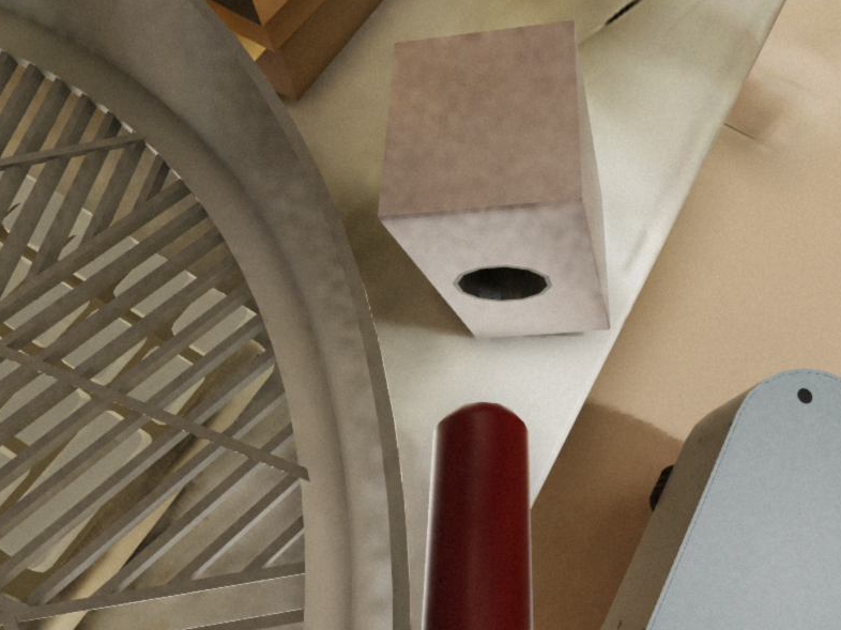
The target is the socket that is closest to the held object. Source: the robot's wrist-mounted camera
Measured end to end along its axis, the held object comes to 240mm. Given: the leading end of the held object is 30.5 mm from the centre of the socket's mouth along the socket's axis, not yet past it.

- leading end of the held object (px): (481, 413)
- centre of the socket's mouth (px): (502, 284)
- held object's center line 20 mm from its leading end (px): (479, 506)
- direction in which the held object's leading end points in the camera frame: [-0.03, -0.81, 0.58]
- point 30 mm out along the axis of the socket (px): (501, 409)
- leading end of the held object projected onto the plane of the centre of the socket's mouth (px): (484, 286)
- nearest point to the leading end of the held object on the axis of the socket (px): (501, 412)
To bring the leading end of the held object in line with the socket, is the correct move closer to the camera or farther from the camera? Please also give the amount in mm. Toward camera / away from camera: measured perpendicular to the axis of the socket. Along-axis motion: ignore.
1.6 mm closer
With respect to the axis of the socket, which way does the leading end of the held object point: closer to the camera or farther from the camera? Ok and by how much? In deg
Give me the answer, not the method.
10 deg farther
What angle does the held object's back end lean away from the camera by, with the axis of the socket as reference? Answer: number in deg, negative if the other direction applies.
-10
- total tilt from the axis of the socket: 10 deg
